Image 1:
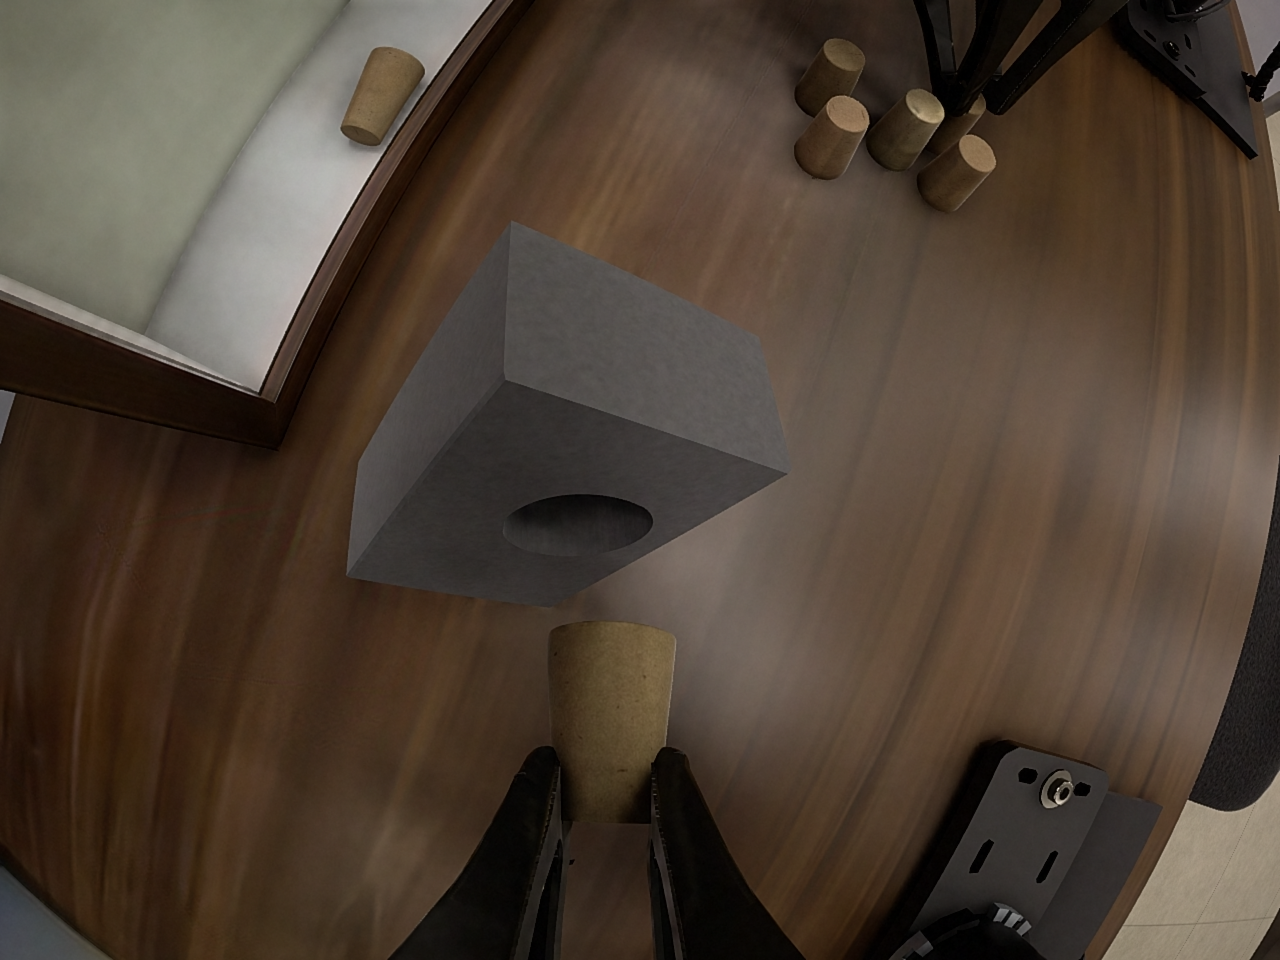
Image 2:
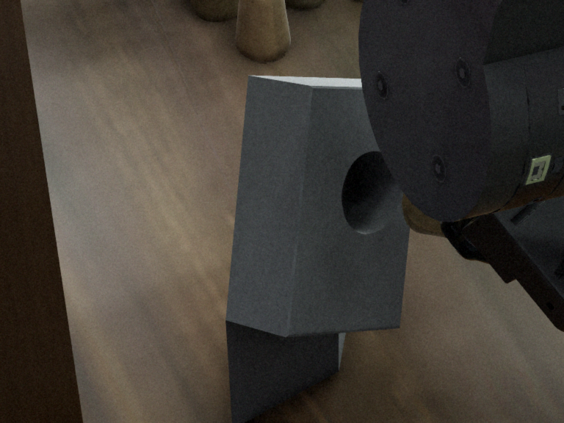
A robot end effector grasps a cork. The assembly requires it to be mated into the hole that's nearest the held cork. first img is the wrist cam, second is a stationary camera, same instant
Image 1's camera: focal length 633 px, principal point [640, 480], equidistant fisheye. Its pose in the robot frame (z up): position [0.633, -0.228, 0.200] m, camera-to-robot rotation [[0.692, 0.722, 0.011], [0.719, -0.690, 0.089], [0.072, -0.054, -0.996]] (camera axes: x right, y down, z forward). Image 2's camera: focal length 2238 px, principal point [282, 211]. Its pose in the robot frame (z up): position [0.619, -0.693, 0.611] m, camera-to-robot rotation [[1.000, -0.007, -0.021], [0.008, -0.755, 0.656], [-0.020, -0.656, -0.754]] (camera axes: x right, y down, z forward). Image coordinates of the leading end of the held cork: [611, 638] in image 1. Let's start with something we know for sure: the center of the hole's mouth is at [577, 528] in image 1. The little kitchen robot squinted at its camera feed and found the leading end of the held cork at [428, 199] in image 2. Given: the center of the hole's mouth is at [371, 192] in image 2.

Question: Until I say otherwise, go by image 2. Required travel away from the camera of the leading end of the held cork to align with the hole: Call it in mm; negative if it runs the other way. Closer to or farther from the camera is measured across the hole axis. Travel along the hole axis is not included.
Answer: -4.7
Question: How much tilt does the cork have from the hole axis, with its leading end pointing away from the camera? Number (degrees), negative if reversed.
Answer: 6
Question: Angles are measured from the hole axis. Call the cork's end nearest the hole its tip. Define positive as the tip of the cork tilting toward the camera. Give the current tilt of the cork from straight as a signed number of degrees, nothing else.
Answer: -6
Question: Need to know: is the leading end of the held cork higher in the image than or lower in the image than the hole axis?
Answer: Higher
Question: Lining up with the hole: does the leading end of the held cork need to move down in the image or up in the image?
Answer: Down
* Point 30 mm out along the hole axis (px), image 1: [589, 700]
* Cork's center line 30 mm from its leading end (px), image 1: [605, 819]
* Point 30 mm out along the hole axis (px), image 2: [442, 207]
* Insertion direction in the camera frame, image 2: [-0.68, -0.16, 0.71]
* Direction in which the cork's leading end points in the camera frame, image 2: [-0.59, -0.19, 0.78]
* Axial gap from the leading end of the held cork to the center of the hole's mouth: 19.5 mm
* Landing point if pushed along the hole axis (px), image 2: [382, 189]
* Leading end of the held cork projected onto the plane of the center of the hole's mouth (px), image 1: [602, 531]
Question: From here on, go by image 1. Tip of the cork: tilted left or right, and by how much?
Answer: Right by 7°
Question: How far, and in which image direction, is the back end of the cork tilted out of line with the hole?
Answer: 7° to the left
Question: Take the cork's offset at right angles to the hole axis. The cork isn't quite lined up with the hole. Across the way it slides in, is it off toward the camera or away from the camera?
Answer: away
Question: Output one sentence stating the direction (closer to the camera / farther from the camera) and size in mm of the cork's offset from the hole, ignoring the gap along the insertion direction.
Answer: The cork is 2.2 mm farther from the camera.
